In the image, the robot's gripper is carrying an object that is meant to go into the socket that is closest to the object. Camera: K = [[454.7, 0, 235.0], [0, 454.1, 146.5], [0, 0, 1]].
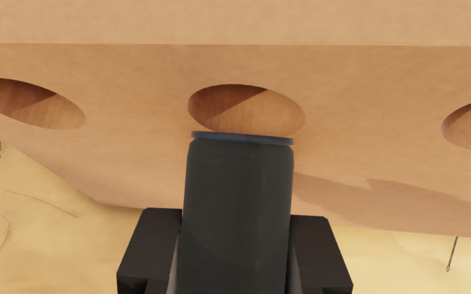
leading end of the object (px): [242, 134]
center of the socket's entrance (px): [245, 115]
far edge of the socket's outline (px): [242, 138]
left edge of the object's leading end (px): [190, 130]
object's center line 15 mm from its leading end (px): [236, 213]
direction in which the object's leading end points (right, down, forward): [0.08, -1.00, -0.01]
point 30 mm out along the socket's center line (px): [223, 270]
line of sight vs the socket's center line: 63°
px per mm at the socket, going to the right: 5.1
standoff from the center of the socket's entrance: 5.1 mm
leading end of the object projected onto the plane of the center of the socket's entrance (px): [245, 110]
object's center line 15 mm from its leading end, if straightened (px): [231, 211]

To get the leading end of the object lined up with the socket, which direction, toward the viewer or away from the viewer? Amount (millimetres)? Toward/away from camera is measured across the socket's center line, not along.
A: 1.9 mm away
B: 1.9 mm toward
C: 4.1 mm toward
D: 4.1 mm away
A

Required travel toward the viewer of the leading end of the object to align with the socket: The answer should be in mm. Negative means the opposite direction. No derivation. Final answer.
-1.9

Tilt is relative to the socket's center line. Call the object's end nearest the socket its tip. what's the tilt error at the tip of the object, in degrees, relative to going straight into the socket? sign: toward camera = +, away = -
+23°

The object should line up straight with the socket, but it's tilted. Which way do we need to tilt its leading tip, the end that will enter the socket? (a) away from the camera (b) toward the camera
a
